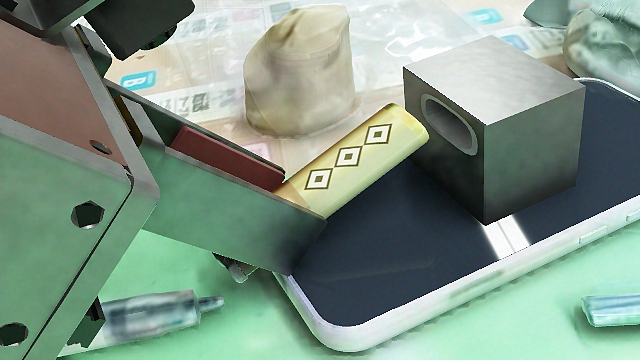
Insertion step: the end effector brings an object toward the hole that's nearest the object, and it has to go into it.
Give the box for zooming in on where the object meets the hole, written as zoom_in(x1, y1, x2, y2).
zoom_in(240, 0, 520, 280)
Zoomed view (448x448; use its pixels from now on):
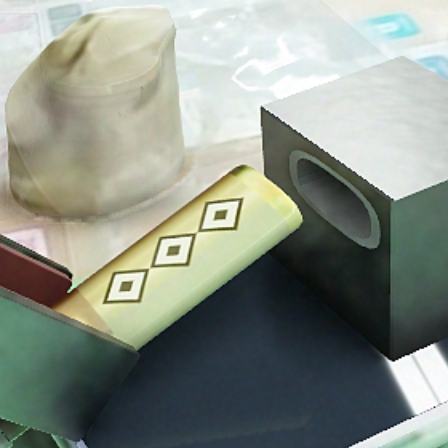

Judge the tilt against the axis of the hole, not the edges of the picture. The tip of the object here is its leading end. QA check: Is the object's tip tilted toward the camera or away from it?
The tip is tilted 11.6° toward the camera.

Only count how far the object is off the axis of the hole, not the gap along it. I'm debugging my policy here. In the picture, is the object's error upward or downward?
Upward

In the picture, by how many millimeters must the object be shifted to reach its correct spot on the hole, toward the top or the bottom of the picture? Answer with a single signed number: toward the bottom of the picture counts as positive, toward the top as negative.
+6 mm

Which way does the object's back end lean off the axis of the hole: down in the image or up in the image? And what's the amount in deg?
down, 15.8°

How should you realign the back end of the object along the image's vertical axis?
Tilt it up

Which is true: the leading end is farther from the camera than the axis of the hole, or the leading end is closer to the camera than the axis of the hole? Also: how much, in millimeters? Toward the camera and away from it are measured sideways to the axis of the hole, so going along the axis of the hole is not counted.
farther, 11 mm
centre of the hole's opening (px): (332, 197)
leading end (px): (273, 190)
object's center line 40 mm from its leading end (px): (125, 303)
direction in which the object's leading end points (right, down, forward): [0.80, -0.60, 0.08]
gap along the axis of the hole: 7 mm
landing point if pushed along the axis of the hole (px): (300, 180)
